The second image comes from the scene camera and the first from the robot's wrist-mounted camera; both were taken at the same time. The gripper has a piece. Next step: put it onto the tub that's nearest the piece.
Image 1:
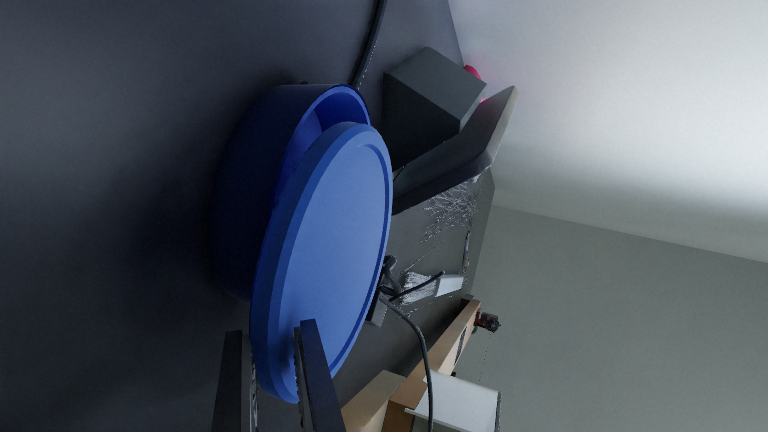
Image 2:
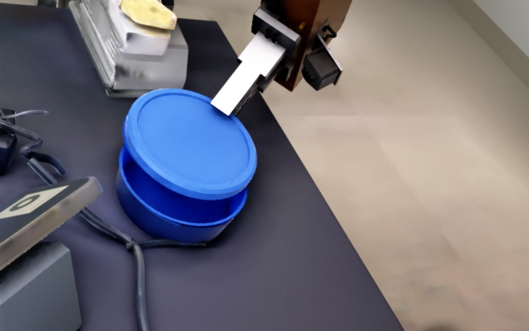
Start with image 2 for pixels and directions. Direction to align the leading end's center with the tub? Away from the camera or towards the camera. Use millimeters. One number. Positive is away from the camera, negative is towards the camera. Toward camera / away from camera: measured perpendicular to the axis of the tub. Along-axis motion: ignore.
-20.4

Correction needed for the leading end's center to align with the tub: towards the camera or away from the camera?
Towards

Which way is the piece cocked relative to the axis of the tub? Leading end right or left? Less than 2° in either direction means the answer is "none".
none
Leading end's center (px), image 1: [326, 257]
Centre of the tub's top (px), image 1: [330, 205]
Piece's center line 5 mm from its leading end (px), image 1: [338, 260]
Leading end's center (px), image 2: [191, 144]
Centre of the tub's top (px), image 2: [185, 172]
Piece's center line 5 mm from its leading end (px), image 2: [193, 139]
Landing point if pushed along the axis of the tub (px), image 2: [187, 151]
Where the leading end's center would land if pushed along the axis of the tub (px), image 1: [309, 252]
